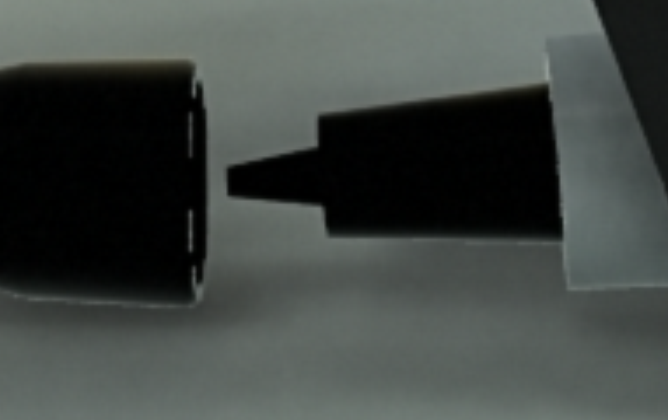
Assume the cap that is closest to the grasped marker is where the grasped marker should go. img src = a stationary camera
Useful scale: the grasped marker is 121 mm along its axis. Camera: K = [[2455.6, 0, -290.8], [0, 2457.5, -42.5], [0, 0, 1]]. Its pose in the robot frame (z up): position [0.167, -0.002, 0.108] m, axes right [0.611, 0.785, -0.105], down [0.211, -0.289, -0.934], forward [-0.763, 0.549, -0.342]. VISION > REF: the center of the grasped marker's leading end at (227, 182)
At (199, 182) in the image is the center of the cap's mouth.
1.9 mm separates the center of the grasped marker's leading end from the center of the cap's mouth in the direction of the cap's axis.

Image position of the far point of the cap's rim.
(207, 182)

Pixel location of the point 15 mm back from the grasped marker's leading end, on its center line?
(471, 167)

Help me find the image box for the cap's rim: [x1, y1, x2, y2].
[190, 78, 207, 286]

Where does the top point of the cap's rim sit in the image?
(199, 77)

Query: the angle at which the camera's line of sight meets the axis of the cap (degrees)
85

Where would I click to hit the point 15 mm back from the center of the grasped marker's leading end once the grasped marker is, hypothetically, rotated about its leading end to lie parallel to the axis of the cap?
(472, 186)

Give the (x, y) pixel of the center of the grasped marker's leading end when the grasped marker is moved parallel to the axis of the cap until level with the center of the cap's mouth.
(198, 181)

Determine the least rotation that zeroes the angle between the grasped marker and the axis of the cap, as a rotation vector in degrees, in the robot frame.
[-3, 4, 0]

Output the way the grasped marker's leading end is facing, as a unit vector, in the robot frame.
[-0.79, -0.61, -0.08]

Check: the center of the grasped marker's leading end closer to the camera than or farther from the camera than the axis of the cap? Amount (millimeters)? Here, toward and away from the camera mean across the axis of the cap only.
Hard to tell from this view: probably between 5.0 mm closer and 7.0 mm farther. I'd look again from closer, or from another side.

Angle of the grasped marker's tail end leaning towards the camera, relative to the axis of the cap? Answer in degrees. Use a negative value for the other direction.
2
